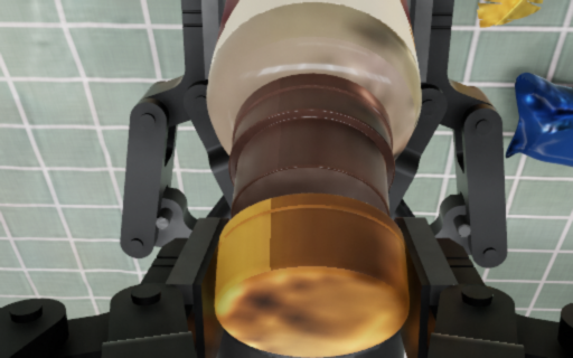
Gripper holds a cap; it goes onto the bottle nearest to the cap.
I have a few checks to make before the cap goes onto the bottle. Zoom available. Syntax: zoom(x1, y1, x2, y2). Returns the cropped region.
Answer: zoom(160, 78, 440, 358)
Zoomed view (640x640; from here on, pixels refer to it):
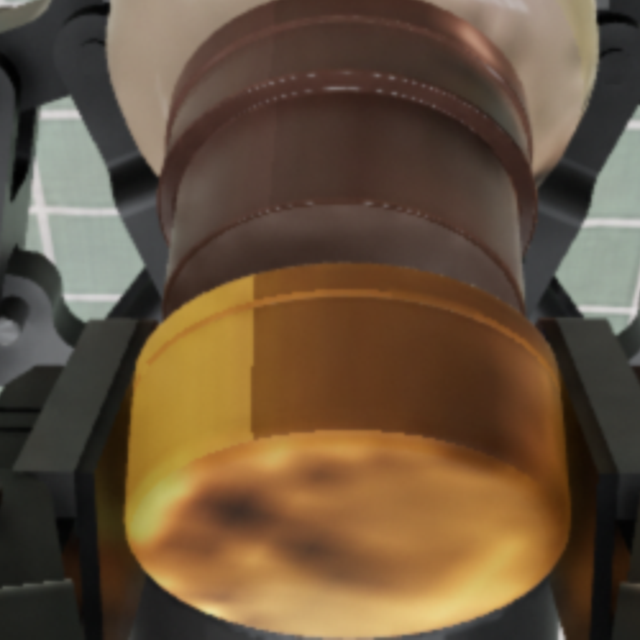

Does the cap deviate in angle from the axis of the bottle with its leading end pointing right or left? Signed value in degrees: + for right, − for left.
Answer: -1

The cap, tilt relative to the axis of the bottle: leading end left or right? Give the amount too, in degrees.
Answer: 1° left

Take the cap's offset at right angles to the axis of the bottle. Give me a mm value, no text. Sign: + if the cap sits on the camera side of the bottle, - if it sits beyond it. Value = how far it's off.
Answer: -3

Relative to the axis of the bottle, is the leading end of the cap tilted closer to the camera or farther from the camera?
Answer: Closer

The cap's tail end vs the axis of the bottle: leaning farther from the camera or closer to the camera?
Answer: Farther
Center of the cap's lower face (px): (345, 391)
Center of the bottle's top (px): (342, 330)
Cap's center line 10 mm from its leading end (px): (346, 484)
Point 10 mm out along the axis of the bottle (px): (340, 415)
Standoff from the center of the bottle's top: 5 mm
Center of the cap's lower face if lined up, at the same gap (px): (341, 369)
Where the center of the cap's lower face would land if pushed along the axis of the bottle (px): (346, 352)
